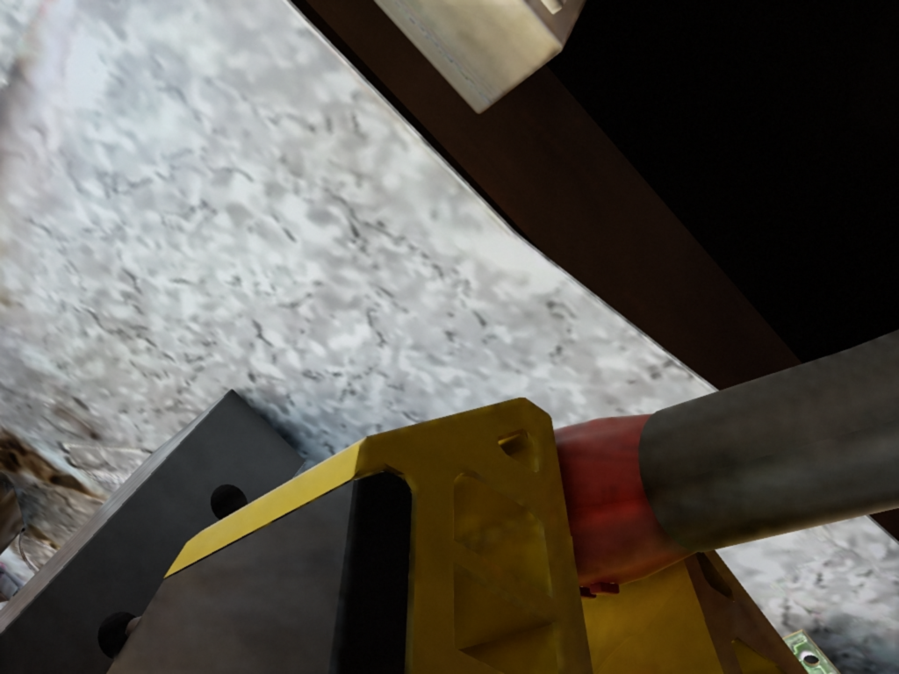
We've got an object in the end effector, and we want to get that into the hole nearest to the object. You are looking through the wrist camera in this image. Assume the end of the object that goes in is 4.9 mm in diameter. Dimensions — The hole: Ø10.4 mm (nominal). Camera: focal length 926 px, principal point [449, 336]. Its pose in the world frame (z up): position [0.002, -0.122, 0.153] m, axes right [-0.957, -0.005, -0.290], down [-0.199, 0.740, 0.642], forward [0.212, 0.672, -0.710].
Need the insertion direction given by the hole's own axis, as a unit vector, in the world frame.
[0.66, 0.75, 0.00]
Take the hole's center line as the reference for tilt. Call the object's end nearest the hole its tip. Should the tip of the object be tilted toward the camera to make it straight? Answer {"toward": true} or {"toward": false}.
{"toward": true}
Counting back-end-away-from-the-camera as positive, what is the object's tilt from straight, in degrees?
-3 degrees
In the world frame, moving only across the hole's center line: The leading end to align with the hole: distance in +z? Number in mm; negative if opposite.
0.0
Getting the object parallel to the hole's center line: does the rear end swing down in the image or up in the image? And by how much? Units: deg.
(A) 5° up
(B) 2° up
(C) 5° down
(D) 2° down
A
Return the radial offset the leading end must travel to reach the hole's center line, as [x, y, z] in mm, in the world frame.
[-0.2, 0.1, 0.0]
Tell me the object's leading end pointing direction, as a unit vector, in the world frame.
[0.69, 0.72, -0.10]
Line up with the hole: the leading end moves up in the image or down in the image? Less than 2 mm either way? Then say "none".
none
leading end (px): [125, 633]
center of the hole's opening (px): [121, 635]
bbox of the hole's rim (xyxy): [97, 611, 144, 660]
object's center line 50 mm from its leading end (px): [233, 603]
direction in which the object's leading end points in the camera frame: [-0.64, 0.33, 0.70]
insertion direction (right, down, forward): [-0.63, 0.43, 0.65]
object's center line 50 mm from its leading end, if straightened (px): [235, 573]
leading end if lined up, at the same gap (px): [125, 633]
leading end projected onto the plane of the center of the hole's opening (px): [120, 635]
